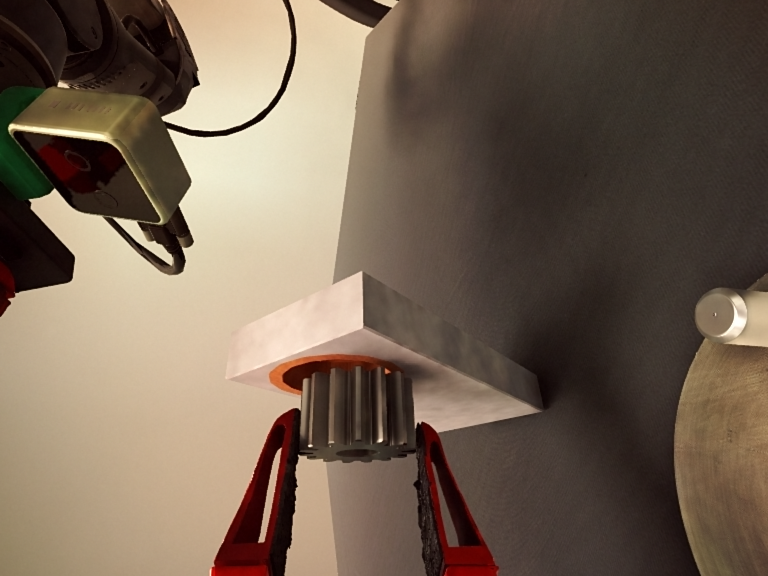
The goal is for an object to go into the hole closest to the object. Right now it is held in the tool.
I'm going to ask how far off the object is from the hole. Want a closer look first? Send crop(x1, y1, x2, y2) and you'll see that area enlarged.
crop(230, 276, 530, 576)
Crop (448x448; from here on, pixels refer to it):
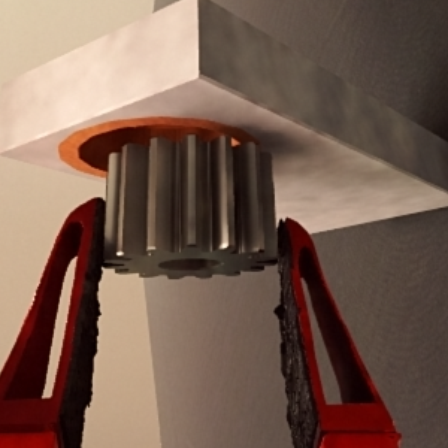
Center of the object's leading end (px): (190, 161)
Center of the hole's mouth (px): (161, 154)
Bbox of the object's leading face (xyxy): [107, 132, 272, 184]
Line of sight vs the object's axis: 72°
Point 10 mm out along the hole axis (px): (160, 191)
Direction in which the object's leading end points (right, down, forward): [-0.03, -0.87, 0.50]
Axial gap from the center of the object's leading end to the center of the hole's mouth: 4.2 mm
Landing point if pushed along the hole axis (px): (190, 145)
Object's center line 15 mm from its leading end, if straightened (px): (191, 221)

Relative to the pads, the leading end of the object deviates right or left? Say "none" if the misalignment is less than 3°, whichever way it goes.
none

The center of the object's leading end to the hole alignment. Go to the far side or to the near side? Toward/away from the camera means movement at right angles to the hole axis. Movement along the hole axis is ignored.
Far side
